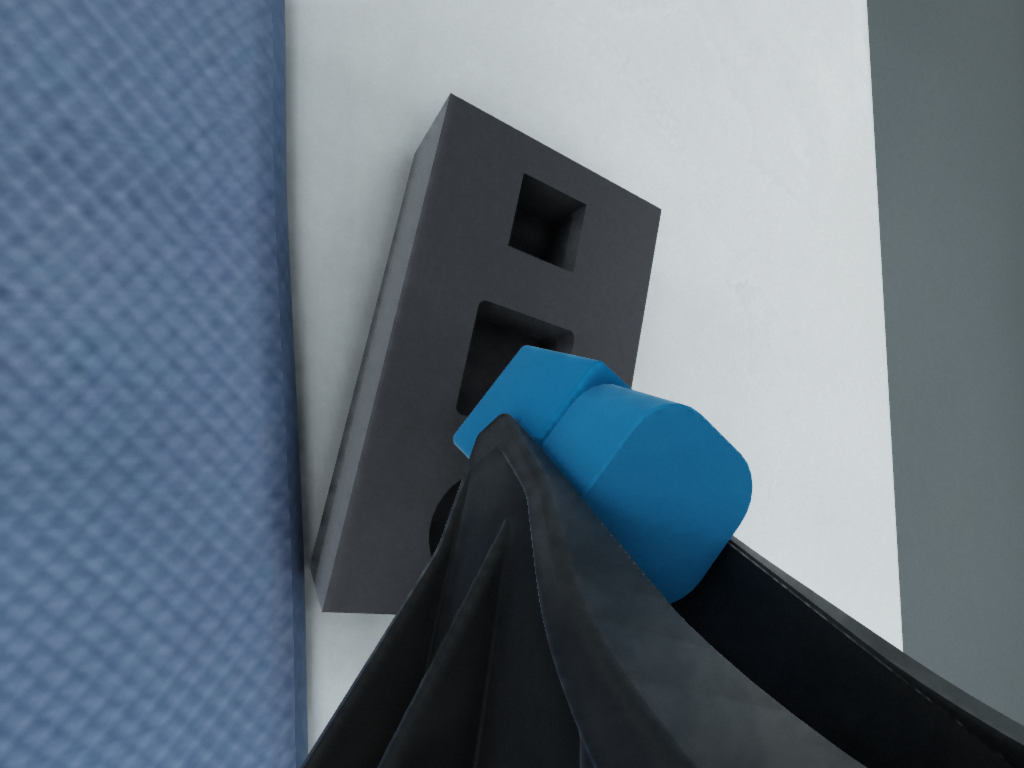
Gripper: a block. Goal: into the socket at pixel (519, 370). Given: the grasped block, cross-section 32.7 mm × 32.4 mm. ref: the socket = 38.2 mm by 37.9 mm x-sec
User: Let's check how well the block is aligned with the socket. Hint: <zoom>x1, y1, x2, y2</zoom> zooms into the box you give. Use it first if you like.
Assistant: <zoom>280, 90, 880, 690</zoom>
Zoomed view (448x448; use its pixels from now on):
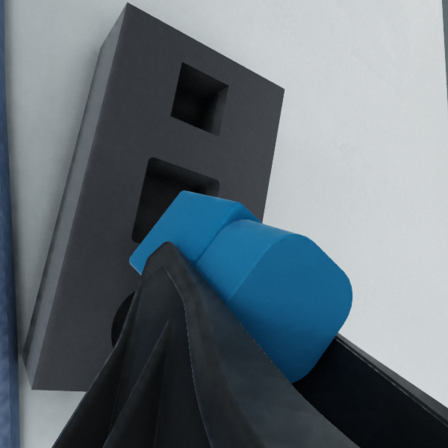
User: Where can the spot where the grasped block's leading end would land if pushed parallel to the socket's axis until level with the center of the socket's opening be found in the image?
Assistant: [156, 248]
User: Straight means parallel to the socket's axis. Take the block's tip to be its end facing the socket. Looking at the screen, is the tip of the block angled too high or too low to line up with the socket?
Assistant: Too high
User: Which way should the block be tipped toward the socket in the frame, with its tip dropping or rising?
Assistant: dropping
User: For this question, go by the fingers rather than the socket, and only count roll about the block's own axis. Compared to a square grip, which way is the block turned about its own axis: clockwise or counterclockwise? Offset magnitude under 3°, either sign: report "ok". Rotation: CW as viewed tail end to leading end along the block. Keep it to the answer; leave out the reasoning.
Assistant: clockwise
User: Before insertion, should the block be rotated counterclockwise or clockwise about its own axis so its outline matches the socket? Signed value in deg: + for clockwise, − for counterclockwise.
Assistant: -23
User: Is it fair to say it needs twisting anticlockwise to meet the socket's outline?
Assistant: Yes
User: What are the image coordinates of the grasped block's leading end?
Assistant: [188, 250]
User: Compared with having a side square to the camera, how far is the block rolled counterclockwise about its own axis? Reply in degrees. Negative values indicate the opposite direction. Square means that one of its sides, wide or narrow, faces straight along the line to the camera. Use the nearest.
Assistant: -8
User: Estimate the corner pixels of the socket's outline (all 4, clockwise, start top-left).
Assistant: [149, 155], [220, 181], [205, 259], [130, 241]
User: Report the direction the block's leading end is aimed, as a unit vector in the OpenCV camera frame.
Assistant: [-0.34, -0.14, 0.93]
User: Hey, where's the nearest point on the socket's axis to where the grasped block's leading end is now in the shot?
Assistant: [212, 204]
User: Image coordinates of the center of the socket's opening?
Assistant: [178, 209]
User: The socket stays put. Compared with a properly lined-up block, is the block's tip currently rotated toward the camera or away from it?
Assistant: The tip is rotated 7° away from the camera.
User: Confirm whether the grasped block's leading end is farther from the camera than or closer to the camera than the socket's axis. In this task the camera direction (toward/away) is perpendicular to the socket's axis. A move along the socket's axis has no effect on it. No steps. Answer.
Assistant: closer
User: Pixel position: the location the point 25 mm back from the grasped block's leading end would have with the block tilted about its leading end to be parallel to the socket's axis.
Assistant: [229, 254]
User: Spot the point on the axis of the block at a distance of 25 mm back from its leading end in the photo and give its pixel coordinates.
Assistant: [220, 269]
